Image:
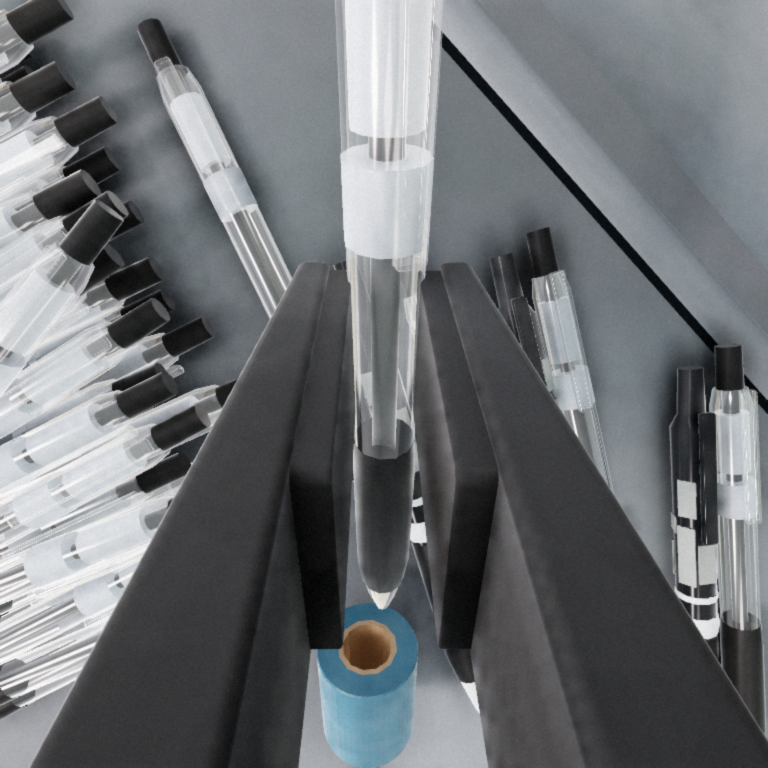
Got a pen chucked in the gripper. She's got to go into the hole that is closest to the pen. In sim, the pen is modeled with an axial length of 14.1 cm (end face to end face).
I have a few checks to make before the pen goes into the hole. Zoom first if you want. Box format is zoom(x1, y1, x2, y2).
zoom(170, 430, 460, 720)
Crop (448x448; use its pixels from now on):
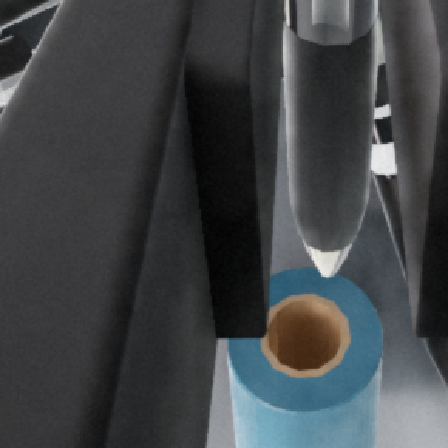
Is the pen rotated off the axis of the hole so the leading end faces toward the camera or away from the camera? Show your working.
Leading end at [328, 270]
50 mm back along its center line: [330, 53]
If it were straight, that would be at [330, 5]
The difference has a component of 43.7 px toward the camera
At about 5.18 px/mm, that's 43.7 / 5.18 = 8.4 mm
Its rear end leans asin(8.4 / 50) = 10° that way, so its leading end points away from the camera
Answer: Away
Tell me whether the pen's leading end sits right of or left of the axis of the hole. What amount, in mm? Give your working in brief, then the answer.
Leading end at [328, 270], hole at [305, 333]
Gap along the axis ≈ 15.8 mm
Pushed straight in, it lands at [327, 333]
Its miss has a component of 22.5 px right
Scale that way ≈ 6.13 px/mm
Offset = 22.5 / 6.13 = 3.7 mm
Answer: Right, 3.7 mm
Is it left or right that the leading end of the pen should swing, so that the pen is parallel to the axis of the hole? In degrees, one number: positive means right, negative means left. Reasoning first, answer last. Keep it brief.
Leading end at [328, 270]
50 mm back along its center line: [330, 53]
If it were straight, that would be at [330, 5]
The difference has a component of 1.3 px left
At about 8.47 px/mm, that's 1.3 / 8.47 = 0.2 mm
Its rear end leans asin(0.2 / 50) = 0° that way
Answer: 0
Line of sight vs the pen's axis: 27°
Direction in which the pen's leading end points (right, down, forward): [-0.01, 0.77, 0.64]
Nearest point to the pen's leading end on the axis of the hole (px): [304, 271]
